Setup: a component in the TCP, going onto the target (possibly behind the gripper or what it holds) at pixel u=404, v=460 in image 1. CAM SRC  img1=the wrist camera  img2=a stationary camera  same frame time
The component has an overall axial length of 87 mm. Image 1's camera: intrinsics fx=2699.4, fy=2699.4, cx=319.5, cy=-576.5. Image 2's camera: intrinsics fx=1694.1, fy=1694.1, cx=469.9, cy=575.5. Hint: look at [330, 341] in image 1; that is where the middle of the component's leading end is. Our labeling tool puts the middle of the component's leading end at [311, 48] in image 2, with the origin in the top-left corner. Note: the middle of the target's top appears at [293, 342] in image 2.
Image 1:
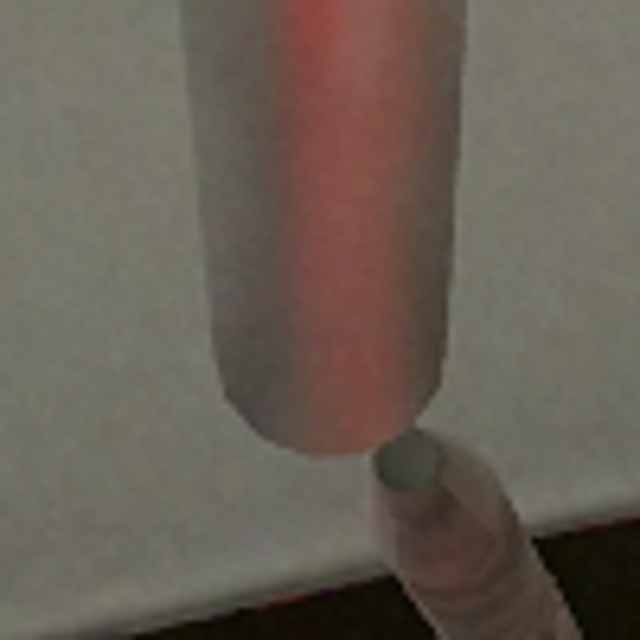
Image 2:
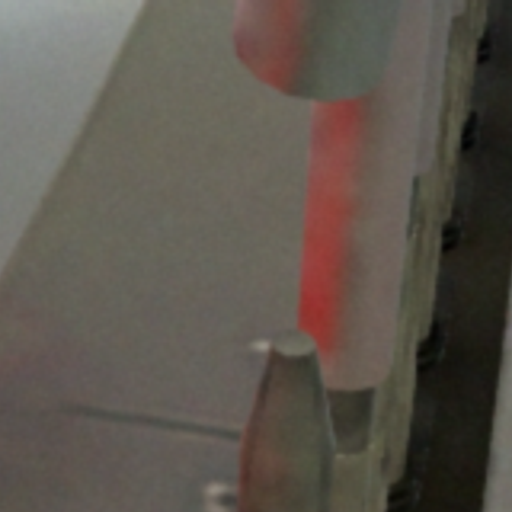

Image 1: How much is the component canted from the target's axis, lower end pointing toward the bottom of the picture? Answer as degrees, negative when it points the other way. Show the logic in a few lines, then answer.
Lower end at [330, 341]
30 mm back along its center line: [324, 55]
If it were straight, that would be at [218, 161]
The difference has a component of 105.7 px toward the top of the picture
At about 22.79 px/mm, that's 105.7 / 22.79 = 4.6 mm
Its top leans asin(4.6 / 30) = 9° that way, so its lower end points toward the bottom of the picture
So: 9
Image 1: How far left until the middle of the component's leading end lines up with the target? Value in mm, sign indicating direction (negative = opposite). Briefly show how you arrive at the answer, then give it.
Lower end at [330, 341], target at [404, 460]
Gap along the axis ≈ 28.0 mm
Pushed straight on, it lands at [403, 460]
Its miss has a component of 0.6 px left
Scale that way ≈ 16.48 px/mm
Offset = 0.6 / 16.48 = 0.0 mm
So: 0.0
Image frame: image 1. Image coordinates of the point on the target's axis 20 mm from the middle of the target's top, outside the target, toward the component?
[354, 378]
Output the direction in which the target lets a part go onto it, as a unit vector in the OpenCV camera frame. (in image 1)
[0.16, 0.54, 0.83]
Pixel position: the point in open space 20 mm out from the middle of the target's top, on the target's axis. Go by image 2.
[306, 141]
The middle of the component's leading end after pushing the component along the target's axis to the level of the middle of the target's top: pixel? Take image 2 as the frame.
[293, 342]
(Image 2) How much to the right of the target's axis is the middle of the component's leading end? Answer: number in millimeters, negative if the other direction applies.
0.0
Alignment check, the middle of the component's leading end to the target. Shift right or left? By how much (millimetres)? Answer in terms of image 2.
0.0 mm
